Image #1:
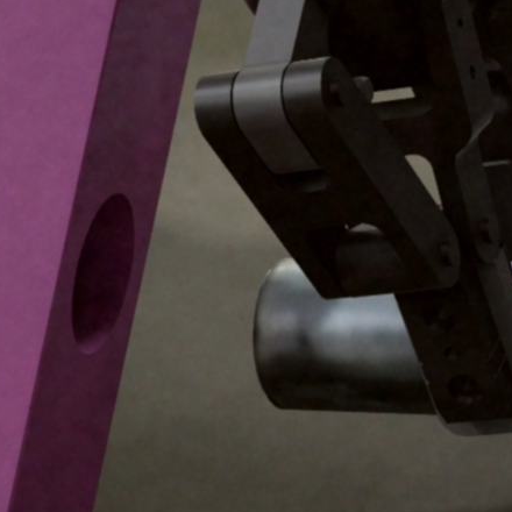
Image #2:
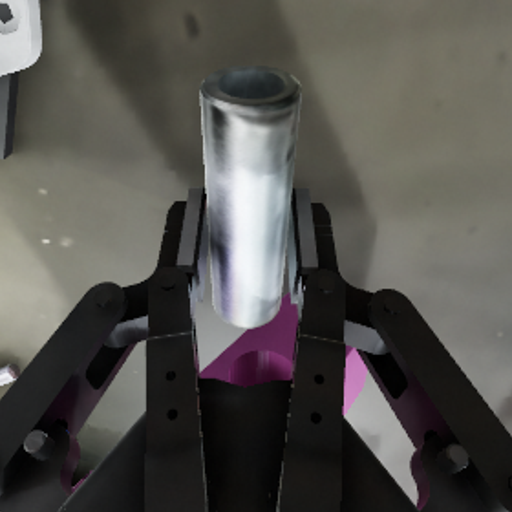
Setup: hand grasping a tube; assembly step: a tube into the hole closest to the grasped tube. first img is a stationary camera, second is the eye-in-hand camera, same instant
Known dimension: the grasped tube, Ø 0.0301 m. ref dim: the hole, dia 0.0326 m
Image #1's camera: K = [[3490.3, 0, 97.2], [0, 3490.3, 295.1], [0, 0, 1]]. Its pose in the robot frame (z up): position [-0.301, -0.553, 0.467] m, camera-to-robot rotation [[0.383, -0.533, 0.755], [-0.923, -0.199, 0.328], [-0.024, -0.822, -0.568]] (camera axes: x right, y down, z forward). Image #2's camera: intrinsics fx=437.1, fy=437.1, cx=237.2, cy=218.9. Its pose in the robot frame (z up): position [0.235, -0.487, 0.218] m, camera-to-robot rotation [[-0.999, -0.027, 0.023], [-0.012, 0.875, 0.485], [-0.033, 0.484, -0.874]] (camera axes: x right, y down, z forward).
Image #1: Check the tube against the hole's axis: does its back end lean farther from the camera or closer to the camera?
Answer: closer

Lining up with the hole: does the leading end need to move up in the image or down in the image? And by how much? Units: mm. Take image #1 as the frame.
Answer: up, 4.3 mm

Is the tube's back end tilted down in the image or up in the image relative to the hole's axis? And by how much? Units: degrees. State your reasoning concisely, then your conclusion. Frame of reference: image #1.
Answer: Leading end at [280, 333]
20 mm back along its center line: [374, 336]
If it were straight, that would be at [375, 354]
The difference has a component of 17.4 px up in the image
At about 5.07 px/mm, that's 17.4 / 5.07 = 3.4 mm
Its back end leans asin(3.4 / 20) = 10° that way, so its leading end points down in the image
=> up, 10 degrees

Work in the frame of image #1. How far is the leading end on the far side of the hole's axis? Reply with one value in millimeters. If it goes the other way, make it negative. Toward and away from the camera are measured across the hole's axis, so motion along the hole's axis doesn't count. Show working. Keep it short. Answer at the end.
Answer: Image #1: leading end at [280, 333], hole at [103, 273]
Image #2: leading end at [246, 301], hole at [263, 376]
Let g be the gap along the axis, d the offset away from image #1's camera, and s the offset downward in image #1
s ≈ 4.3 mm
In image #1 it looks 37.0 mm out along the axis: 0.94 g + 0.33 d = 37.0
In image #2 it looks -9.3 mm across the axis (right is positive): -0.84 d + 0.55 s = -9.3
Solving: g = 34.5 mm, d = 13.9 mm
=> 13.9
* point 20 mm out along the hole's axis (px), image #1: [197, 293]
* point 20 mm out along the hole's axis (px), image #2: [265, 344]
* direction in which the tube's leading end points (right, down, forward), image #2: [0.00, 0.75, 0.66]
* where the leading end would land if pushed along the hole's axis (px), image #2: [245, 356]
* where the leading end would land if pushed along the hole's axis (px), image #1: [121, 299]

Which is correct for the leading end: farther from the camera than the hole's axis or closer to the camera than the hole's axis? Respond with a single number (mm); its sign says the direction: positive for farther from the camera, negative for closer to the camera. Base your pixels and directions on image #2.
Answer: 11.5
